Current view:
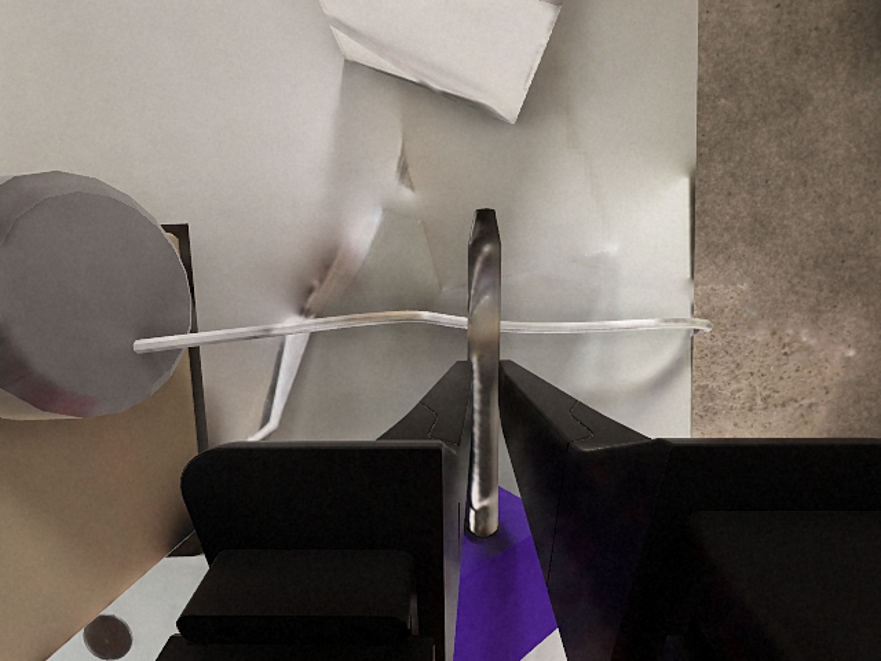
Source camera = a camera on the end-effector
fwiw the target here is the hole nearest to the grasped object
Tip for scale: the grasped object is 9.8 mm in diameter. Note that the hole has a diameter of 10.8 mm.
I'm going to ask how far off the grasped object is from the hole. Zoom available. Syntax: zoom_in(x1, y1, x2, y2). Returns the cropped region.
zoom_in(390, 410, 600, 620)
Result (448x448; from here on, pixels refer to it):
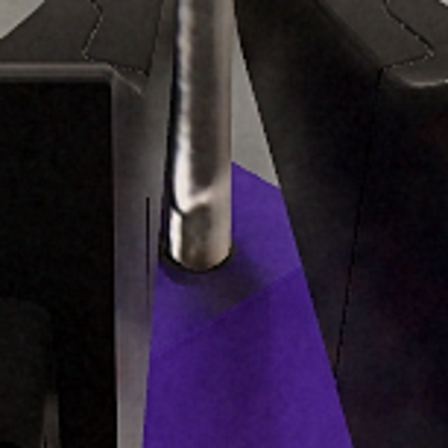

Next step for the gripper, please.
Move the grasped object 0.0063 m further from the camera. Then push it straight in.
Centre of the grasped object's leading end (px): (196, 256)
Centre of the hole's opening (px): (195, 246)
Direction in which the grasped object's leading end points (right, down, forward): [0.01, 0.99, 0.11]
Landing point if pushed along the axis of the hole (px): (197, 271)
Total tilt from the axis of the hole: 2°
